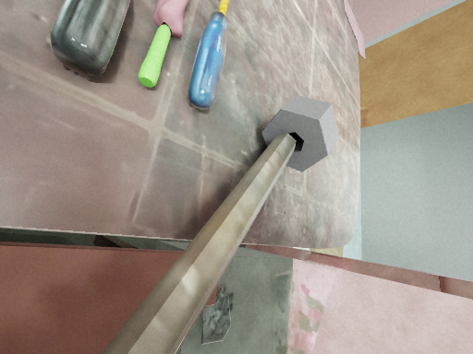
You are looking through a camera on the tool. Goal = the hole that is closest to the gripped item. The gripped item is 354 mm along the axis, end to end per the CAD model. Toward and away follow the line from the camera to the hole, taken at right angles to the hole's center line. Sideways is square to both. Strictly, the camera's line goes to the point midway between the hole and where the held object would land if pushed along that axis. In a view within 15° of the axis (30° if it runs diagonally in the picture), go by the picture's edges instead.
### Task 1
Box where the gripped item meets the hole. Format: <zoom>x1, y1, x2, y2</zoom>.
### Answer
<zoom>220, 110, 320, 210</zoom>
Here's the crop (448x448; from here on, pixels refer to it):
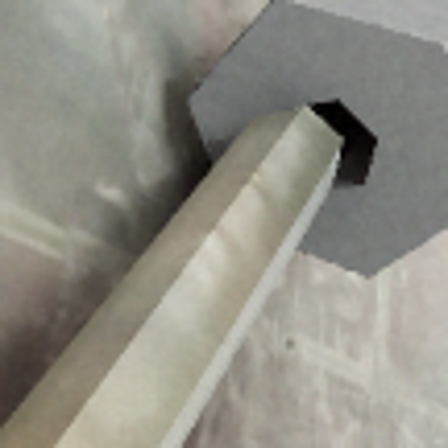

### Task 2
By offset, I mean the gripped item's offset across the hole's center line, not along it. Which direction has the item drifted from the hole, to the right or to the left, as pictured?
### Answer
It has drifted to the left.

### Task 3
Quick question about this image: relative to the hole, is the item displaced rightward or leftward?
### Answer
It's displaced leftward.
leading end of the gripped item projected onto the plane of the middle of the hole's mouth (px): (302, 140)
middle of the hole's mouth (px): (325, 147)
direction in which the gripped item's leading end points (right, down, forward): [0.46, -0.54, 0.71]
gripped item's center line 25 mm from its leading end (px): (259, 200)
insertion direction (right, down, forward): [0.56, -0.56, 0.61]

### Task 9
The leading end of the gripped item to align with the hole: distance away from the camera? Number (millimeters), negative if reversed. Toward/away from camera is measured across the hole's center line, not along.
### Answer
-2.4

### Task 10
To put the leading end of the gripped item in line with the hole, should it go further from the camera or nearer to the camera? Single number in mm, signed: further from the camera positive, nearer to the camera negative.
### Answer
-2.4

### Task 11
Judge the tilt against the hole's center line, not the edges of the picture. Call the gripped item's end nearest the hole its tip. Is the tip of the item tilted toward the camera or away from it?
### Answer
away

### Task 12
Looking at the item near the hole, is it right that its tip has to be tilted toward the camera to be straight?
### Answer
Yes
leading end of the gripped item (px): (296, 147)

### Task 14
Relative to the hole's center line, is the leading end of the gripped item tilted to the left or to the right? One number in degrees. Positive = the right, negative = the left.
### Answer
-4.0

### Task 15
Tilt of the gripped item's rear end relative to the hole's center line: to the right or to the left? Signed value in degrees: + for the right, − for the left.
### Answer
+4.0
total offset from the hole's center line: 5.3 mm
